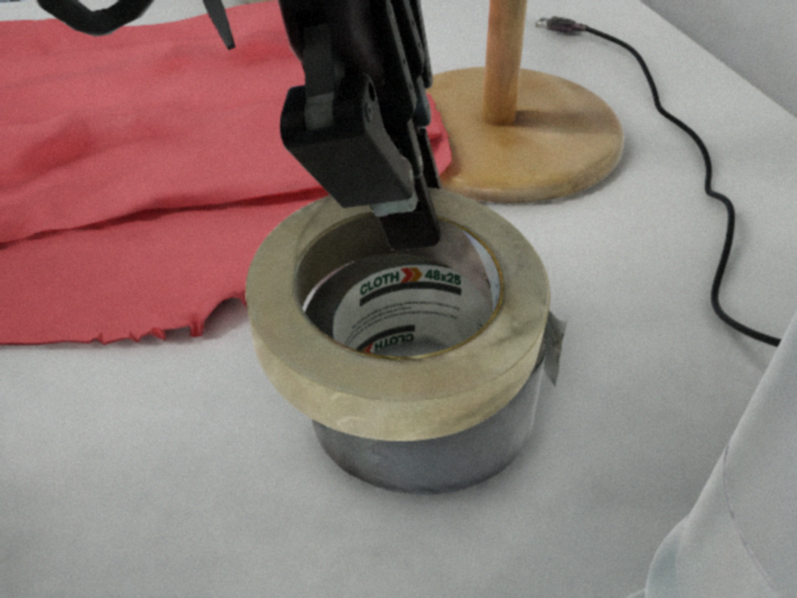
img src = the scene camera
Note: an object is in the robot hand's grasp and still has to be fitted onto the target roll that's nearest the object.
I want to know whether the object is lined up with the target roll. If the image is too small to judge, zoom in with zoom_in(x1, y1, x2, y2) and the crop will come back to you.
zoom_in(100, 70, 570, 540)
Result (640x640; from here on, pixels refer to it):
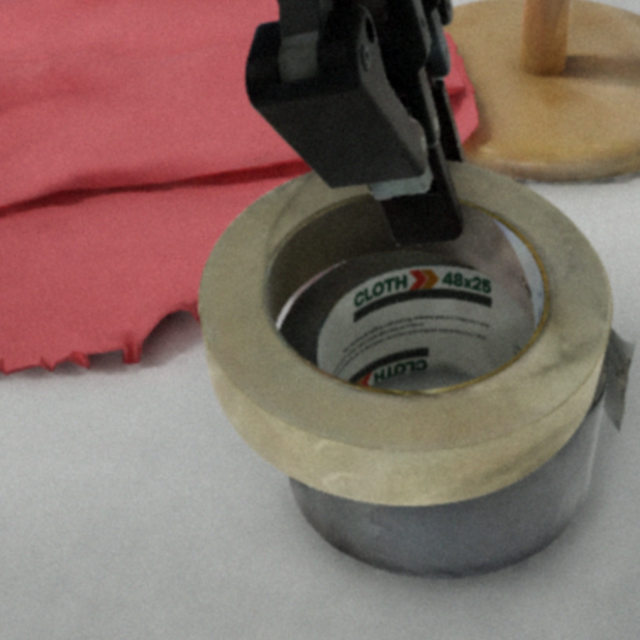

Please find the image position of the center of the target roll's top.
(440, 343)

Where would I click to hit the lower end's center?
(403, 341)

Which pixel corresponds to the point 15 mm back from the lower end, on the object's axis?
(405, 306)

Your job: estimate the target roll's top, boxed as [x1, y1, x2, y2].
[274, 240, 607, 474]

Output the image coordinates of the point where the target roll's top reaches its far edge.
(438, 238)

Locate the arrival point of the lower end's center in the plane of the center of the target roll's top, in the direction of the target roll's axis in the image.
(404, 354)

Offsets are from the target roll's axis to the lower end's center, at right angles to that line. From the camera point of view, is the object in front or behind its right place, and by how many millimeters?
In front, 4.9 mm

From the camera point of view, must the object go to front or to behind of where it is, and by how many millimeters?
To behind, 4.9 mm

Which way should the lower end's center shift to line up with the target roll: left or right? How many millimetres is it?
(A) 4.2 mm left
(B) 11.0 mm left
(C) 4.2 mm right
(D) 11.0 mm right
D

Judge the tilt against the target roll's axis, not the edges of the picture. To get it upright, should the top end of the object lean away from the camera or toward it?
away

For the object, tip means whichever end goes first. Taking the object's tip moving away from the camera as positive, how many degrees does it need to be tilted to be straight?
-5°

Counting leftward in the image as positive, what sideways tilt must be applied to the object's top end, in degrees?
3°

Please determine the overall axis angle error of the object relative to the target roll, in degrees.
5
